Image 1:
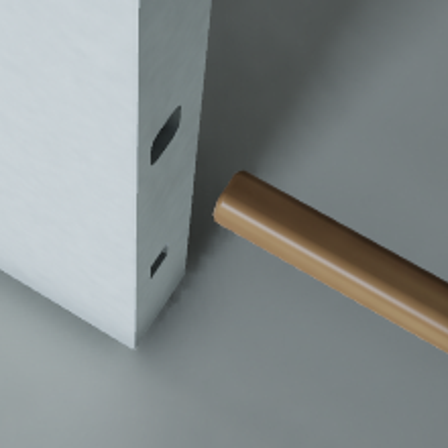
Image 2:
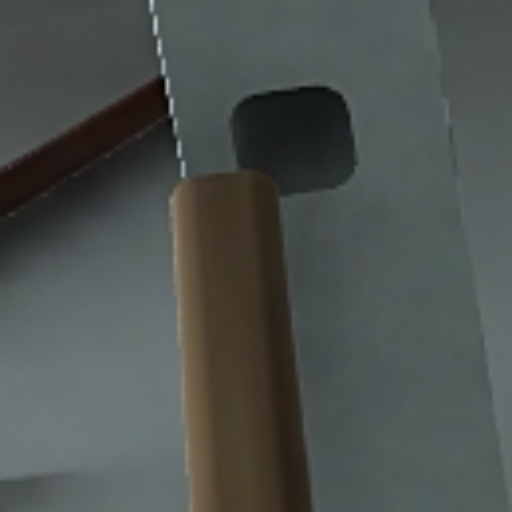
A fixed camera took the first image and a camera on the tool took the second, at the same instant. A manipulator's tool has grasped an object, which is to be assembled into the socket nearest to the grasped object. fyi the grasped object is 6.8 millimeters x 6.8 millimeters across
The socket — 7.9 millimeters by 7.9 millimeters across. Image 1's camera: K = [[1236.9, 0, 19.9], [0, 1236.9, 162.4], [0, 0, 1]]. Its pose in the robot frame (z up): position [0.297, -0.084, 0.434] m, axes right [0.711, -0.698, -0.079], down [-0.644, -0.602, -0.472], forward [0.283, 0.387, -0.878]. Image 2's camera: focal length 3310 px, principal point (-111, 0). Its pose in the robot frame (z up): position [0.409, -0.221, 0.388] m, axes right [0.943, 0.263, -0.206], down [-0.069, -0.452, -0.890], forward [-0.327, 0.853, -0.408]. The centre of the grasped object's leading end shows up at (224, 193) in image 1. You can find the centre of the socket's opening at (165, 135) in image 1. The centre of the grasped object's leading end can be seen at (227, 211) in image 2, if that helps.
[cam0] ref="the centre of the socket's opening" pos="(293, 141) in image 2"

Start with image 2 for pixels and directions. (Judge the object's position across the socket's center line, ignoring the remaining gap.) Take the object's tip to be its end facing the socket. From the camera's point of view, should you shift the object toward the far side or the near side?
The far side
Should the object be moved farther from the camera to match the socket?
Yes
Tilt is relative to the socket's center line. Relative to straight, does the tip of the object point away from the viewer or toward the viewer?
toward
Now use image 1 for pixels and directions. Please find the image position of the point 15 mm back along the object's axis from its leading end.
(326, 250)
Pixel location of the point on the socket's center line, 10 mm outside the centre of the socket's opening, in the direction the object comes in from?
(229, 169)
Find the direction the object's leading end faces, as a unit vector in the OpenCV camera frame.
[-0.84, -0.49, 0.25]
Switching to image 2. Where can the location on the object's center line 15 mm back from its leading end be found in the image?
(238, 348)
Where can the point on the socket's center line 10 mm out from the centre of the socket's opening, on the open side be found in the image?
(298, 214)
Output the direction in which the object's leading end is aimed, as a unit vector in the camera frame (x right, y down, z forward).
[0.04, -0.49, 0.87]
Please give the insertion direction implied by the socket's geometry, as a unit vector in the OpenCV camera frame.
[0.08, -0.43, 0.90]
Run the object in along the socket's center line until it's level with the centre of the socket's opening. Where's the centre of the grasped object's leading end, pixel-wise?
(224, 126)
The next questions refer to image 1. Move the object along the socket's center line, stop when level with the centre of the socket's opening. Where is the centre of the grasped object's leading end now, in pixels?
(149, 152)
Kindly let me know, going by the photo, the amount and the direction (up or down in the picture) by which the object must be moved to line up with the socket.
Up, 3.1 mm
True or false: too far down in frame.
True
